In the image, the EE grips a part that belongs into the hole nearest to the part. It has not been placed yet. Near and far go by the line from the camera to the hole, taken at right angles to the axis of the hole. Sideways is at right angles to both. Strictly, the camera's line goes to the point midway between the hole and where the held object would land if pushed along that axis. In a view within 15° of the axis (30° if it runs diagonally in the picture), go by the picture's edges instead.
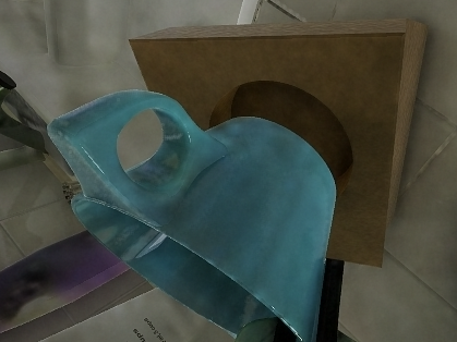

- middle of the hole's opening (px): [277, 155]
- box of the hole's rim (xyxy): [208, 80, 353, 212]
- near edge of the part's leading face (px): [299, 133]
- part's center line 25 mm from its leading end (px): [247, 209]
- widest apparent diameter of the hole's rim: 154 px
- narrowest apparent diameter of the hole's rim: 120 px
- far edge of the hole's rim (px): [250, 198]
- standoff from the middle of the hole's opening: 12.2 mm
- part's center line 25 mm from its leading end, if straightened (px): [254, 204]
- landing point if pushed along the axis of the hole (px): [283, 158]
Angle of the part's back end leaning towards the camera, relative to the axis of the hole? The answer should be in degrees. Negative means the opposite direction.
-13.9
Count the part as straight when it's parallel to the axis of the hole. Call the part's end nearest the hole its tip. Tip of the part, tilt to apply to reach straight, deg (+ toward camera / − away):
-13.9°
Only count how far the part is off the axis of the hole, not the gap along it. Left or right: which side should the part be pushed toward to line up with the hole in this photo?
left
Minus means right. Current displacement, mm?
-3.3 mm
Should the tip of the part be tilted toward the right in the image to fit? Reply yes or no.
no
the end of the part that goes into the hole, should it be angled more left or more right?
left
